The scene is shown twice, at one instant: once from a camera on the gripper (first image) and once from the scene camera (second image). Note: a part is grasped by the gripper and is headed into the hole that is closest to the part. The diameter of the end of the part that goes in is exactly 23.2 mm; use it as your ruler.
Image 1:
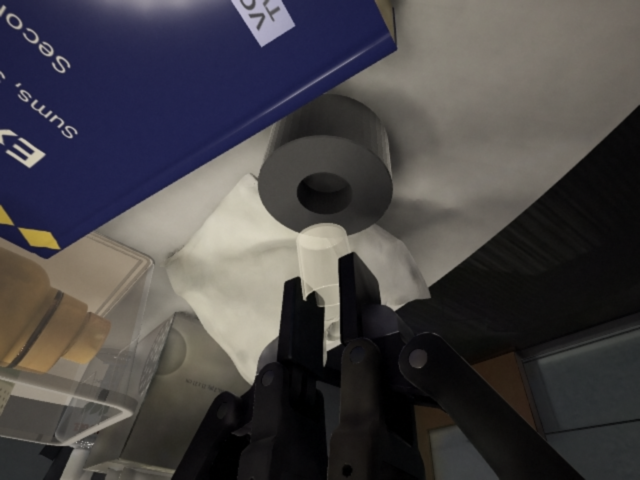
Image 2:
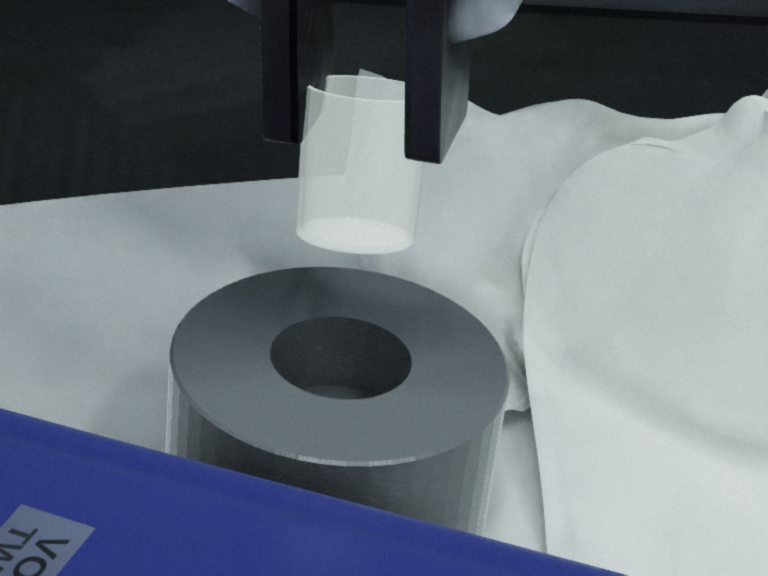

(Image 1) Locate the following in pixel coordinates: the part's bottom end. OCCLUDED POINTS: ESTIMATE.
[321, 236]
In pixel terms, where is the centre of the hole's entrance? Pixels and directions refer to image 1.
[324, 194]
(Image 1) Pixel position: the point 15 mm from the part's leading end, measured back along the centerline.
[326, 265]
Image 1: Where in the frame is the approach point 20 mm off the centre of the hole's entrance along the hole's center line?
[322, 223]
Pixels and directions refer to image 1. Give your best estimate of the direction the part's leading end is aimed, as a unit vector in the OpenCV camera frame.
[-0.15, -0.85, 0.50]
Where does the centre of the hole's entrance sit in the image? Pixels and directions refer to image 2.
[341, 356]
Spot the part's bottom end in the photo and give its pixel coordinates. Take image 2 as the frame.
[354, 238]
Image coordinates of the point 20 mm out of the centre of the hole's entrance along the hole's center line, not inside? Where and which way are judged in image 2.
[350, 271]
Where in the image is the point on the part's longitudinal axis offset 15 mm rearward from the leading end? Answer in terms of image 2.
[361, 161]
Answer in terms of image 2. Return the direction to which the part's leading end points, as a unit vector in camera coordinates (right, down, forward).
[-0.09, 0.95, 0.29]
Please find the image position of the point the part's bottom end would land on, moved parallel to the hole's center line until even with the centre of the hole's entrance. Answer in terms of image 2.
[342, 356]
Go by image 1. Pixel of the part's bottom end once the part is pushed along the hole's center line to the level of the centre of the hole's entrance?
[324, 195]
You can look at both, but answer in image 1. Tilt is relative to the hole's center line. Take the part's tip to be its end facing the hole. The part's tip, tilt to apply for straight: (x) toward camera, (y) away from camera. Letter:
y
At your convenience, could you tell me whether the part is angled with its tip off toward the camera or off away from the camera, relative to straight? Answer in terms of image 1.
Toward
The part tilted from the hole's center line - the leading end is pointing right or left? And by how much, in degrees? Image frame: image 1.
13° left
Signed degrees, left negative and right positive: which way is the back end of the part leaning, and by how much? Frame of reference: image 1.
+13°
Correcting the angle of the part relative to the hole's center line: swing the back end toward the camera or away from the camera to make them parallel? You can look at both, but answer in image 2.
Toward
